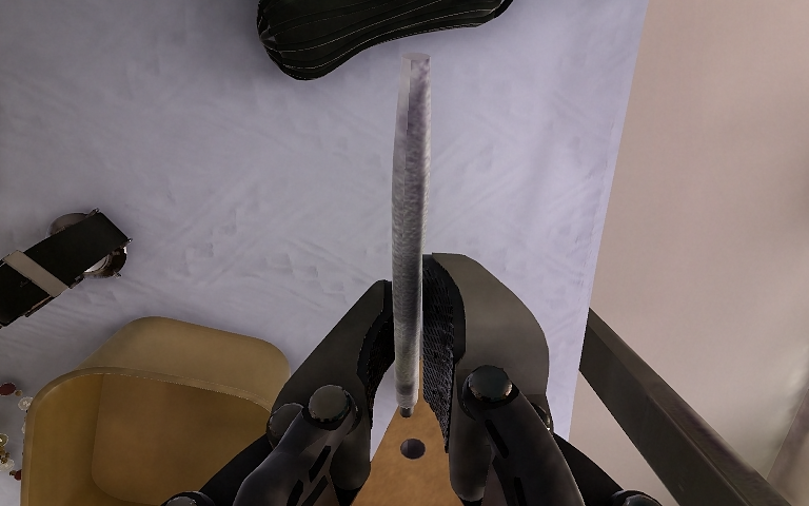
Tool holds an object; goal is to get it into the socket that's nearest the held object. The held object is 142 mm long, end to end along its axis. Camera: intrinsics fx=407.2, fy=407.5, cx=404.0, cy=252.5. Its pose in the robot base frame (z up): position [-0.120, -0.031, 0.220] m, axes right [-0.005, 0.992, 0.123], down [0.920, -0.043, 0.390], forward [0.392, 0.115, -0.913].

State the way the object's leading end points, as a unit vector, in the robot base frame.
[0.96, 0.03, -0.29]

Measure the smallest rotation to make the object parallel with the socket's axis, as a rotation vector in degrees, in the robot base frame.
[0, -17, -2]

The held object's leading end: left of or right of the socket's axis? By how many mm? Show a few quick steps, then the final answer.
Leading end at x=406, y=411, socket at x=413, y=448
Gap along the axis ≈ 14.7 mm
Pushed straight in, it lands at x=406, y=436
Its miss has a component of 7.1 px left
Scale that way ≈ 2.28 px/mm
Offset = 7.1 / 2.28 = 3.1 mm
=> 3.1 mm left

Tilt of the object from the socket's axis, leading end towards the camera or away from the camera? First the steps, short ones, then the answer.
If it were straight, the object would be seen about 46° from end-on
It's seen about 29° from end-on
Its rear end leans 46 - 29 = 17° towards the camera, so its leading end points away from the camera
=> away

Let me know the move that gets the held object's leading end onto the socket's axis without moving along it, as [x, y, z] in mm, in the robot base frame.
[0.0, 2.2, 6.7]

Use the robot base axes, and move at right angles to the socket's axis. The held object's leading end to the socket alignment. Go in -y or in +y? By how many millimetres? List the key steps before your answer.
Move right ≈ 3.1 mm, along [0.00, 0.99, 0.15]
Move away from the camera ≈ -6.4 mm, along [0.00, 0.15, -0.99]
y: 3.1 × 0.99 + -6.4 × 0.15 = 2.1 mm
=> 2.1 mm +y

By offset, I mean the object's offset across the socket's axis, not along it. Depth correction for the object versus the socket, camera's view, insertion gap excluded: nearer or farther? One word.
nearer

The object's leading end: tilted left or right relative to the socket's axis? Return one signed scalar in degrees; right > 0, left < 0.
-1

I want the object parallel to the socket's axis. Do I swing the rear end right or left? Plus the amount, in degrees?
1 degree left

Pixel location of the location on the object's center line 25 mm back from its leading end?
x=407, y=378

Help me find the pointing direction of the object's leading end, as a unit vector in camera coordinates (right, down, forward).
[-0.01, 0.77, 0.64]
